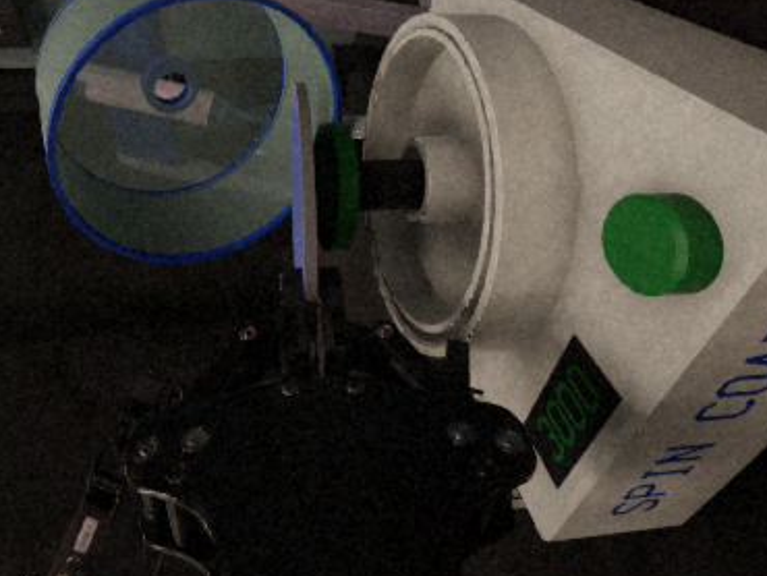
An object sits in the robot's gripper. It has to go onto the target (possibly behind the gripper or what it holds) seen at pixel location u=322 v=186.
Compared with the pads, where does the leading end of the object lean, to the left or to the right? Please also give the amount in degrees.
Unclear from this view: somewhere between 62 degrees right and 112 degrees right. A closer look or another angle would help.
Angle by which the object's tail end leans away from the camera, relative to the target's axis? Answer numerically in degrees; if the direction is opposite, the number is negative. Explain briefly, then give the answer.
If it were straight, the object would be seen about 80° from end-on
It's seen about 87° from end-on
Its tail end leans 87 - 80 = 7° further from the camera, so its leading end points nearer to the camera
=> 7
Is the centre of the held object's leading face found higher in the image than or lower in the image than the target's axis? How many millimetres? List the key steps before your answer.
Leading end at (306, 217), target at (322, 186)
Gap along the axis ≈ 7.8 mm
Pushed straight on, it lands at (324, 216)
Its miss has a component of 30.6 px toward the bottom of the picture
Scale that way ≈ 2.4 px/mm
Offset = 30.6 / 2.4 = 12.8 mm
=> Lower, 12.8 mm
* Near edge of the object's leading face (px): (316, 222)
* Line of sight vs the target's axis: 78 degrees
